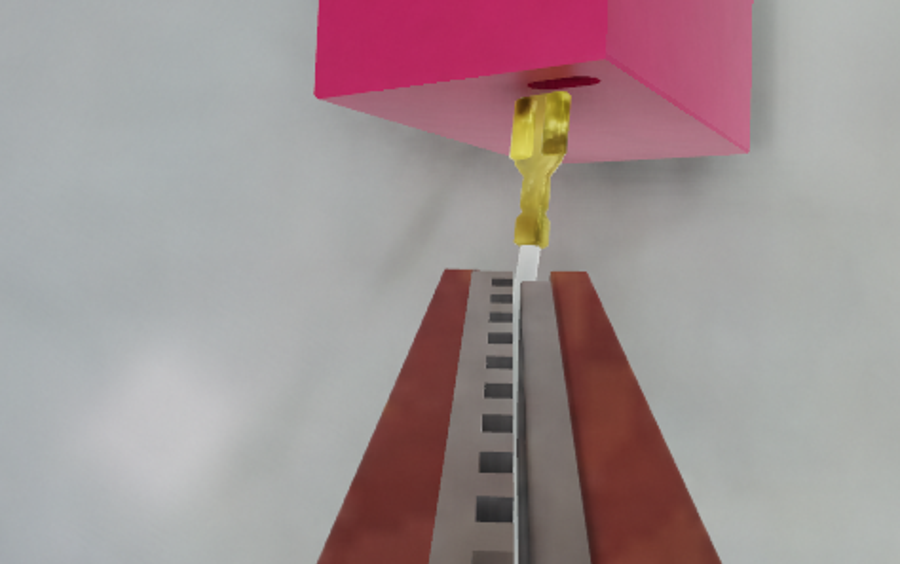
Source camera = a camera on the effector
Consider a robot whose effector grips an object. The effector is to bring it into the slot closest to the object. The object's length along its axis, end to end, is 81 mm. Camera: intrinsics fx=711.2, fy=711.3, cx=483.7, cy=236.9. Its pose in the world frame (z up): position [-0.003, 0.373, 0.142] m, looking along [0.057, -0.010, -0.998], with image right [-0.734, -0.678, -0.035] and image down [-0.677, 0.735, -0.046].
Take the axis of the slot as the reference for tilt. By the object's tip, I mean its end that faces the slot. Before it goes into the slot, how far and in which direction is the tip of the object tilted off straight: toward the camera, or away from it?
11.3° away from the camera
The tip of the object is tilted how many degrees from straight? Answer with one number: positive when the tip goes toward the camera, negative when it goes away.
-11.3°
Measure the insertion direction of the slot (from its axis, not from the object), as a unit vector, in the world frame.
[0.65, -0.76, 0.00]
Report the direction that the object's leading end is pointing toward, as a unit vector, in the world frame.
[0.63, -0.76, -0.19]
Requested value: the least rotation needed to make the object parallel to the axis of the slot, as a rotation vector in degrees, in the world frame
[-9, -7, 1]
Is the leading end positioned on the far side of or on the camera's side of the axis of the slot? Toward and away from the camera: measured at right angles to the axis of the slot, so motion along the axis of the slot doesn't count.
far side
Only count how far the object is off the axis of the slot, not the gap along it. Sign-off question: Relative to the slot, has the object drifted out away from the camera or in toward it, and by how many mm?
Out away from the camera, 3.3 mm
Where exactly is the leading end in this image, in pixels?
(542, 93)
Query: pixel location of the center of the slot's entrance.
(563, 83)
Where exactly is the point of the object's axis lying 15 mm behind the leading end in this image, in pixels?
(537, 217)
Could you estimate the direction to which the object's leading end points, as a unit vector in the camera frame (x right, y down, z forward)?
[0.06, -0.97, 0.24]
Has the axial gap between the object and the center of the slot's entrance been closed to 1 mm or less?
yes
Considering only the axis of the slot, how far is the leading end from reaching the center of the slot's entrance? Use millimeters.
0.4 mm
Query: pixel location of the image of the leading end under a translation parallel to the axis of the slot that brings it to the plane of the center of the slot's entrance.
(542, 90)
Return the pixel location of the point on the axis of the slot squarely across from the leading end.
(563, 86)
